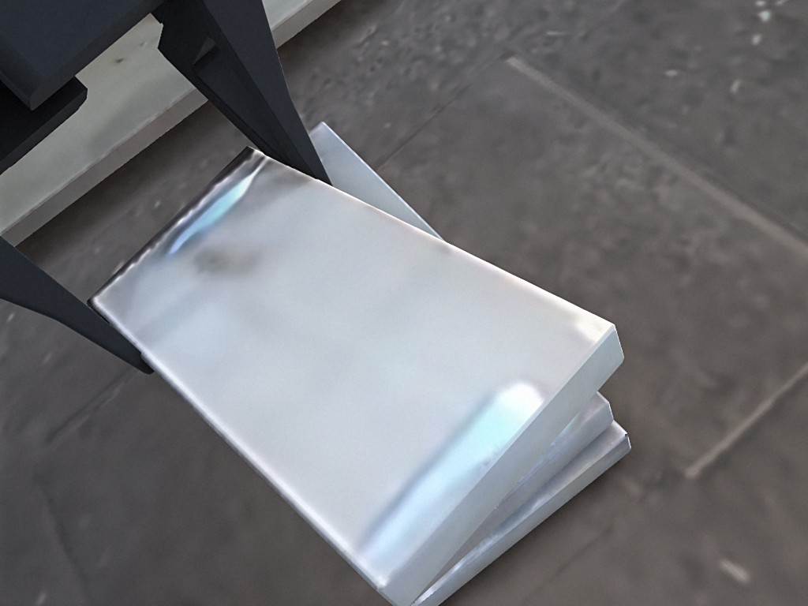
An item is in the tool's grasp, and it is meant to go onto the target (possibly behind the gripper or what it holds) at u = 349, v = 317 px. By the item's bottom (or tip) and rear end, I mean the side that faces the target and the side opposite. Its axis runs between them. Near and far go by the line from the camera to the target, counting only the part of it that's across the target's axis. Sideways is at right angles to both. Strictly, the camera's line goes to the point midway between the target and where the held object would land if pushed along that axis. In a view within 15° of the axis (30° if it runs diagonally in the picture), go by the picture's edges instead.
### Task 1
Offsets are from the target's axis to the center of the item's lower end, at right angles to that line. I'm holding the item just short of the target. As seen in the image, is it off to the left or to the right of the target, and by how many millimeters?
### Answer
To the left, 10.8 mm
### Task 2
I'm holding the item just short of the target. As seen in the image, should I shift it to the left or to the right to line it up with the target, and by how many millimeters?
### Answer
To the right, 10.8 mm
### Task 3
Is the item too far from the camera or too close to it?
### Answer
Too close to the camera, by 10.4 mm.
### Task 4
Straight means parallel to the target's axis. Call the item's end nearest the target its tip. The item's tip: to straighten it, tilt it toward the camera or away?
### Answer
Away, by 10°.
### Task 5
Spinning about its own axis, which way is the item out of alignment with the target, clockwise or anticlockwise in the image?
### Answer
It's out anticlockwise.
